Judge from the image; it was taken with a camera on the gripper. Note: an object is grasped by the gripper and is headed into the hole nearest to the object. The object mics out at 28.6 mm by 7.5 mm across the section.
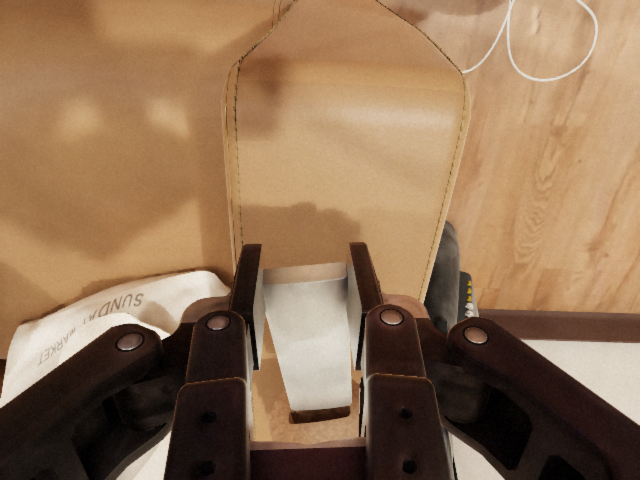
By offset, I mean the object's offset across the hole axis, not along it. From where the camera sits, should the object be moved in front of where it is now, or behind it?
in front

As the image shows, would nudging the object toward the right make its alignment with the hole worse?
Yes

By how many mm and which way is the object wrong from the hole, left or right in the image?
2.5 mm right

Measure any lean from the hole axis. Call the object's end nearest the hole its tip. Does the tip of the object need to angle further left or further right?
Further right

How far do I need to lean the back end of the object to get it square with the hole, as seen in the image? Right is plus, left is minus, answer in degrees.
-4.0°

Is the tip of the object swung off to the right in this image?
No.

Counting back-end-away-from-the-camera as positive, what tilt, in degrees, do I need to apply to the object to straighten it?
12.7 degrees

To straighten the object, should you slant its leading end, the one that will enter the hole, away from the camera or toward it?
toward
